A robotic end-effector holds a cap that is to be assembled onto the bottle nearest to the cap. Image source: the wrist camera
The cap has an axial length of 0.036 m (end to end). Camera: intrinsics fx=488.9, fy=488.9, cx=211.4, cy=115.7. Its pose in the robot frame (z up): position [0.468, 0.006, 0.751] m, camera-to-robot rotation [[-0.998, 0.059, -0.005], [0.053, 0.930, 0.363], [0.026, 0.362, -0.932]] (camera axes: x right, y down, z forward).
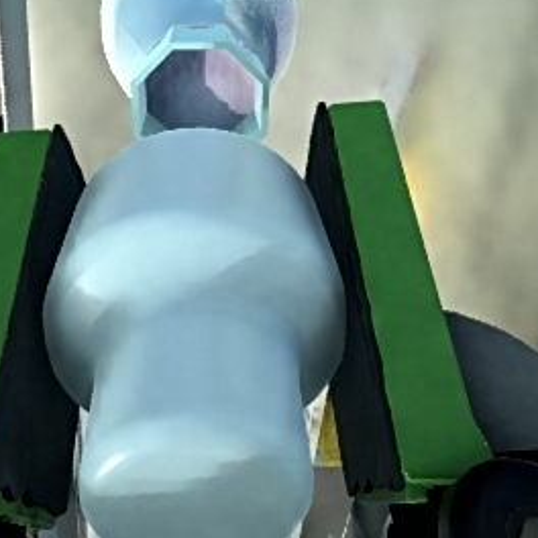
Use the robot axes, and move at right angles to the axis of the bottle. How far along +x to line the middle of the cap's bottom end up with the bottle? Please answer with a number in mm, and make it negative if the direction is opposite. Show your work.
Move right ≈ 0.6 mm, along [-1.00, 0.06, 0.00]
Move to the far side ≈ -7.5 mm, along [0.06, 1.00, 0.00]
x: 0.6 × -1.0 + -7.5 × 0.06 = -1.0 mm
Answer: -1.0
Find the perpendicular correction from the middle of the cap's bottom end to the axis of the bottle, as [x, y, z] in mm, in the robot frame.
[-1.1, -7.5, 0.0]
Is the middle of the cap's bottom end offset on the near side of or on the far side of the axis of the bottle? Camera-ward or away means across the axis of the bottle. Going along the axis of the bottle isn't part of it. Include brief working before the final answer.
Leading end at [197, 232], bottle at [200, 110]
Gap along the axis ≈ 30.9 mm
Pushed straight on, it lands at [197, 144]
Its miss has a component of 34.5 px to the far side
Scale that way ≈ 4.58 px/mm
Offset = 34.5 / 4.58 = 7.5 mm
Answer: Far side
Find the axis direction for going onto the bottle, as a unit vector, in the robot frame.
[0.00, 0.00, -1.00]
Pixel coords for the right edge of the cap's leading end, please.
[315, 231]
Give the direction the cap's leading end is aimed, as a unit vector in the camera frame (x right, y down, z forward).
[-0.03, -0.38, 0.92]
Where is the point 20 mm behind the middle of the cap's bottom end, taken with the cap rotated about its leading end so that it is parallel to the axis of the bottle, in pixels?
[196, 341]
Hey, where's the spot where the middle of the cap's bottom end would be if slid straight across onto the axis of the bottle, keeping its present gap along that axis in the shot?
[201, 187]
